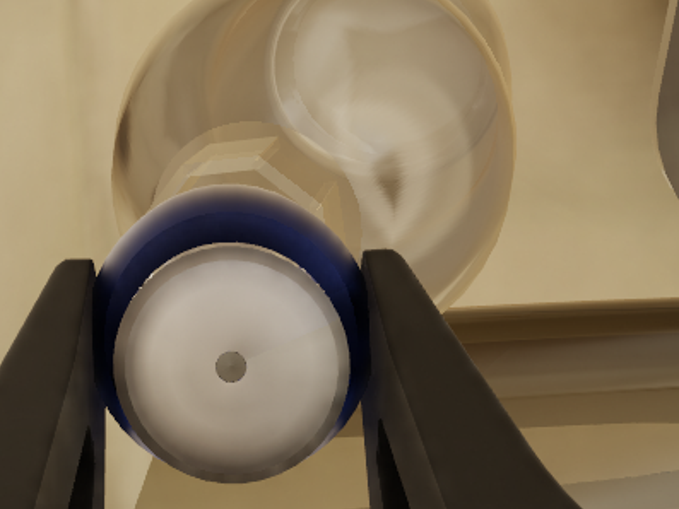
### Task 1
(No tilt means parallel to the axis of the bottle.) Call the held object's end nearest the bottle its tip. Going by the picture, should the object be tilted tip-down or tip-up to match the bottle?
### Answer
tip-up
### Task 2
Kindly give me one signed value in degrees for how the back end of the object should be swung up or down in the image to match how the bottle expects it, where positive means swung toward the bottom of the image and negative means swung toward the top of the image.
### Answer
+10°
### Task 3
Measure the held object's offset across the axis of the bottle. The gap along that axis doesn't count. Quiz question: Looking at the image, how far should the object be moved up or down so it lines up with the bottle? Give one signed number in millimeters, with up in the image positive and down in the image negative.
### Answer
+5.4 mm
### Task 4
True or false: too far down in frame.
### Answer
True
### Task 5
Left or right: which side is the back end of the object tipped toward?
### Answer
Right
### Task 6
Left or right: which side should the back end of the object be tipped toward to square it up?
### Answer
Left
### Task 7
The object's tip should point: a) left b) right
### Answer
b
